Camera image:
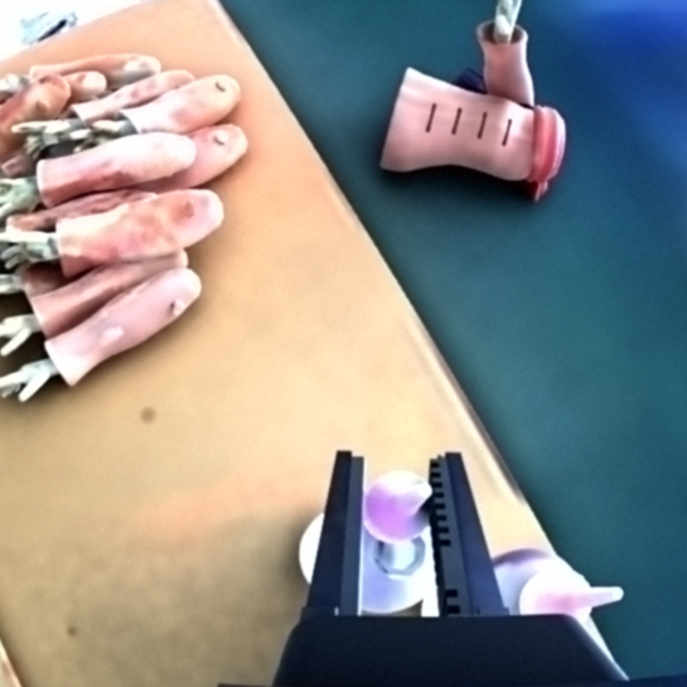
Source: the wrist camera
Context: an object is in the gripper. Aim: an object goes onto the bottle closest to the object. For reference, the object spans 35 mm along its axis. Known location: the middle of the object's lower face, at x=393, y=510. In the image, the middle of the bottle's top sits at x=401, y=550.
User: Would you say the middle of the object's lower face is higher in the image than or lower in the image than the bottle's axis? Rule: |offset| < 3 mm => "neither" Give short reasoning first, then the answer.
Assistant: Leading end at x=393, y=510, bottle at x=401, y=550
Gap along the axis ≈ 0.2 mm
Pushed straight on, it lands at x=393, y=510
Its miss has a component of 40.3 px toward the top of the picture
Scale that way ≈ 4.03 px/mm
Offset = 40.3 / 4.03 = 10.0 mm
Answer: Higher

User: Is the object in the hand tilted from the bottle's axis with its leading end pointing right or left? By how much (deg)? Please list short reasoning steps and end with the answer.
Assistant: Leading end at x=393, y=510
30 mm back along its center line: x=417, y=493
If it were straight, that would be at x=419, y=495
The difference has a component of 1.9 px left
At about 4.85 px/mm, that's 1.9 / 4.85 = 0.4 mm
Its rear end leans asin(0.4 / 30) = 1° that way, so its leading end points right
Answer: 1 degree right

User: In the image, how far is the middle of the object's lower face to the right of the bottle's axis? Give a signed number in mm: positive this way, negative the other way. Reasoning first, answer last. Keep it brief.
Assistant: Leading end at x=393, y=510, bottle at x=401, y=550
Gap along the axis ≈ 0.2 mm
Pushed straight on, it lands at x=393, y=510
Its miss has a component of 8.3 px left
Scale that way ≈ 3.99 px/mm
Offset = 8.3 / 3.99 = 2.1 mm
Answer: -2.1
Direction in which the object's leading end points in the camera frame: [-0.16, 0.23, 0.96]
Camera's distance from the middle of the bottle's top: 15.9 cm
